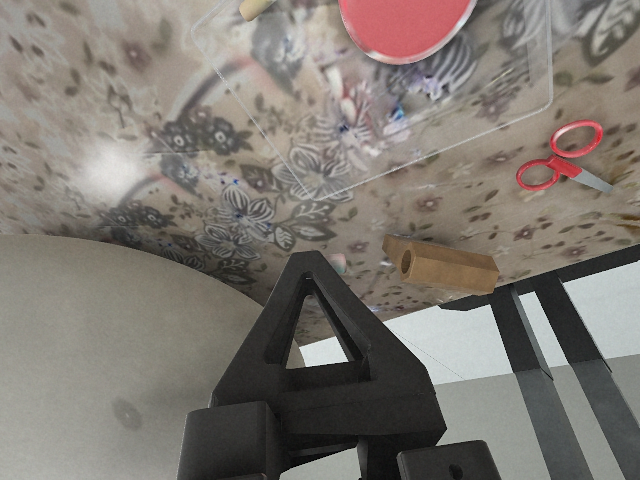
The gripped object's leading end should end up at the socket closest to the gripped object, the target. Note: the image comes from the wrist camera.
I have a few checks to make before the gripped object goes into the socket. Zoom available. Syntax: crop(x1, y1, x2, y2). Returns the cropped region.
crop(310, 190, 440, 320)
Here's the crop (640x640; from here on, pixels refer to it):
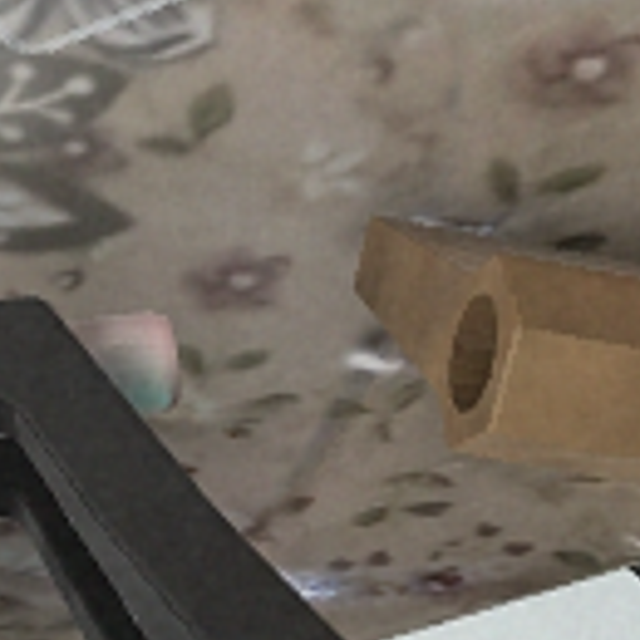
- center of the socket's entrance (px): (472, 352)
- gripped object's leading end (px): (170, 360)
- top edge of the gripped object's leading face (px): (164, 309)
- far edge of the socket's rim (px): (451, 349)
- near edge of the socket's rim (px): (495, 355)
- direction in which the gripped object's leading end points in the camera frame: [0.99, -0.12, 0.08]
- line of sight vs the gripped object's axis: 81 degrees
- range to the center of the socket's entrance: 15.1 cm
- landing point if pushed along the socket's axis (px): (438, 409)
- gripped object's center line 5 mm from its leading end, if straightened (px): (124, 352)

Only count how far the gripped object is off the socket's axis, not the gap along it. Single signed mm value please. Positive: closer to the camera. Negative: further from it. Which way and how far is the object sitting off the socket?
-7

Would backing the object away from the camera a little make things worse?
Yes

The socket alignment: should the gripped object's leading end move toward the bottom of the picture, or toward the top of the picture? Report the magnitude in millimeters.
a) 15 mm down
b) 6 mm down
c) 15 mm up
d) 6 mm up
d

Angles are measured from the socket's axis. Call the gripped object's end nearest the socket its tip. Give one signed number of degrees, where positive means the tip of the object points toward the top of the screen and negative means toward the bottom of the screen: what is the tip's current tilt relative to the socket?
17

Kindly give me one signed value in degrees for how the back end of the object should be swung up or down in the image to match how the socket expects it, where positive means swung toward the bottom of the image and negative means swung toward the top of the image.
-17°
